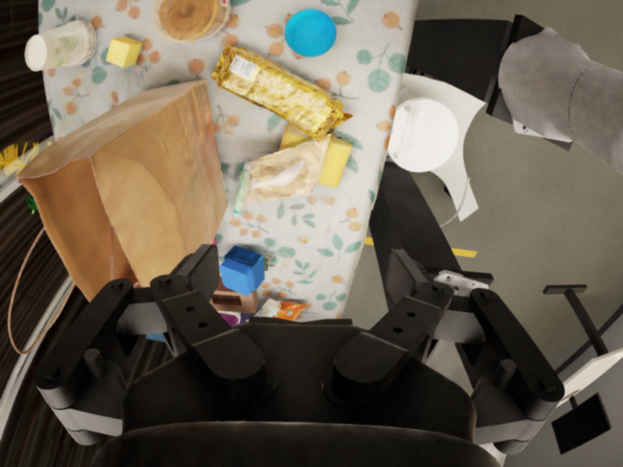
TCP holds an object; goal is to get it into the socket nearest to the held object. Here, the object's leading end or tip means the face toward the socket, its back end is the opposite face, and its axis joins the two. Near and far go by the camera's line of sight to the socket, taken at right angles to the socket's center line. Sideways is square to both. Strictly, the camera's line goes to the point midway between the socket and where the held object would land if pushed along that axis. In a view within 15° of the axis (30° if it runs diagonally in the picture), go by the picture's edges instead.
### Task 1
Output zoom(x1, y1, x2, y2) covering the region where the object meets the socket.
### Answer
zoom(170, 250, 270, 350)
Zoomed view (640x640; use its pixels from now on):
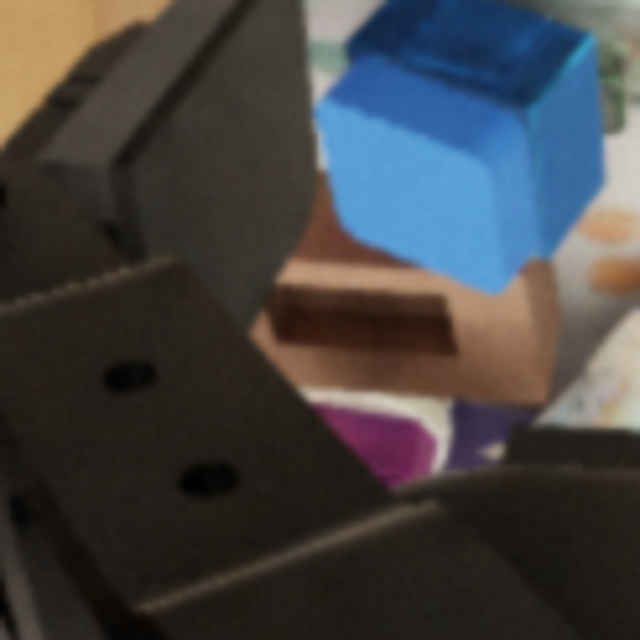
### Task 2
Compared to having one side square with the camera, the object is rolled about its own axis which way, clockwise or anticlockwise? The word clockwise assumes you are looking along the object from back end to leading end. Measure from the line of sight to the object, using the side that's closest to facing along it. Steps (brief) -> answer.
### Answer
Across its leading end, its midline runs from (241, 397) to (430, 430)
Square to the camera, that would run from (237, 392) to (432, 435)
So it's rolled about 16° anticlockwise
=> anticlockwise
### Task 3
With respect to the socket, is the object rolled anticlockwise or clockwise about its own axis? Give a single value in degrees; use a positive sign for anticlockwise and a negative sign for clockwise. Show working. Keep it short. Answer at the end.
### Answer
Across its leading end, its midline runs from (241, 397) to (430, 430)
Matched to the socket, that would run from (242, 398) to (429, 429)
So it's rolled about 2° clockwise
=> -2
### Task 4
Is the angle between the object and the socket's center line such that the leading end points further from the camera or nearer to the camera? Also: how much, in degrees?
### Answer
24° nearer
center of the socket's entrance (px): (358, 320)
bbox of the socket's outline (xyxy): [255, 282, 460, 356]
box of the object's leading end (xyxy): [227, 386, 440, 440]
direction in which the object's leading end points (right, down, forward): [0.11, -0.87, 0.47]
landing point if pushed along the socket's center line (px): (355, 330)
